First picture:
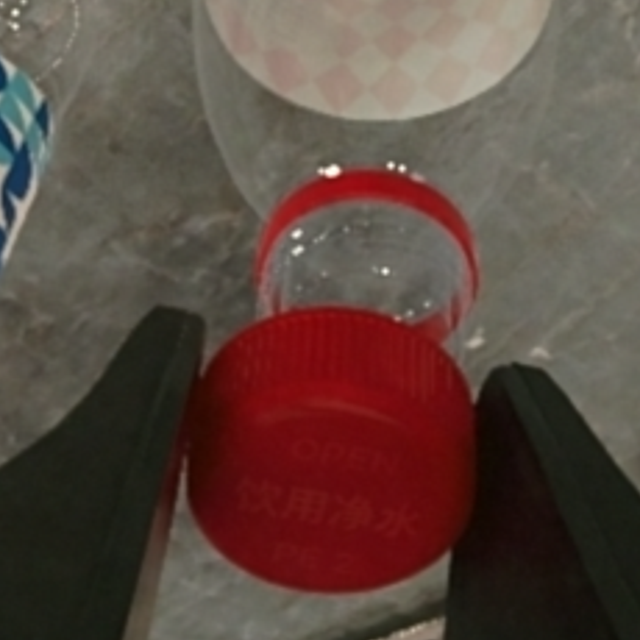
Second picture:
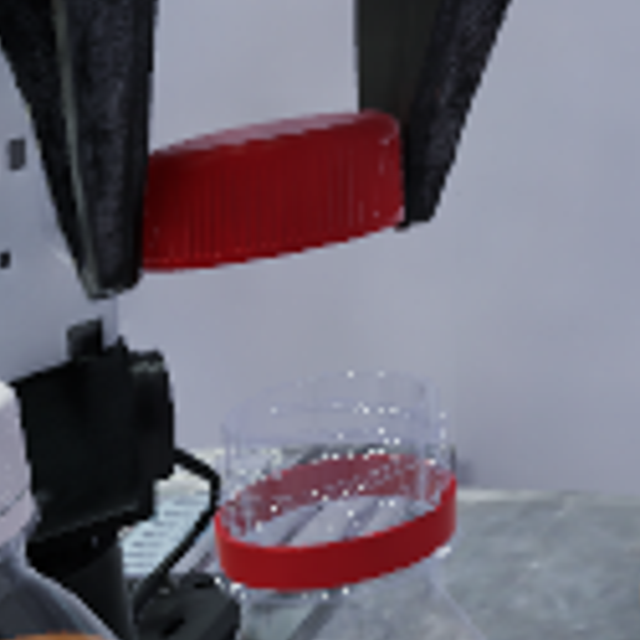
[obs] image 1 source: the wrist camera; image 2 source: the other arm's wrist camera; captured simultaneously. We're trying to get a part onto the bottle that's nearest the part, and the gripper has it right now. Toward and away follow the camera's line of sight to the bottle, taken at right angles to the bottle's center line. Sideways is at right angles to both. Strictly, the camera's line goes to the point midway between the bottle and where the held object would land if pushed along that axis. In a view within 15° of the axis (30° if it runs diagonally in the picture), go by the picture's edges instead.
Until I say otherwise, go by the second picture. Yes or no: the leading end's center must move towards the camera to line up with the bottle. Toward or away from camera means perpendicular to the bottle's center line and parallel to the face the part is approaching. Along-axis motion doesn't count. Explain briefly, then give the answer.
The second picture: leading end at (270, 238), bottle at (330, 402)
The first picture: leading end at (334, 417), bottle at (364, 347)
Let g be the gap along the axis, d the offset away from the second picture's camera, and s the offset to the right in the second picture
s ≈ -5.9 mm
In the second picture it looks 20.0 mm out along the axis: 0.95 g + 0.31 d + 0.01 s = 20.0
In the first picture it looks 7.3 mm out along the axis: 0.67 g - 0.66 d + 0.33 s = 7.3
Solving: g = 19.3 mm, d = 5.6 mm
Answer: Yes
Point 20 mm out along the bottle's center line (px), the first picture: (358, 474)
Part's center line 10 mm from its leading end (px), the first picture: (330, 487)
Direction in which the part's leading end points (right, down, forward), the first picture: [0.02, -0.58, 0.82]
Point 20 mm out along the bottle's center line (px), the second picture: (325, 233)
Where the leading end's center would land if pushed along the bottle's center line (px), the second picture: (277, 397)
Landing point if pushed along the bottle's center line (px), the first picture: (342, 297)
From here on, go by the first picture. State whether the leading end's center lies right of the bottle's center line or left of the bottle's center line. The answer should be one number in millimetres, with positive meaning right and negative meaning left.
-2.9
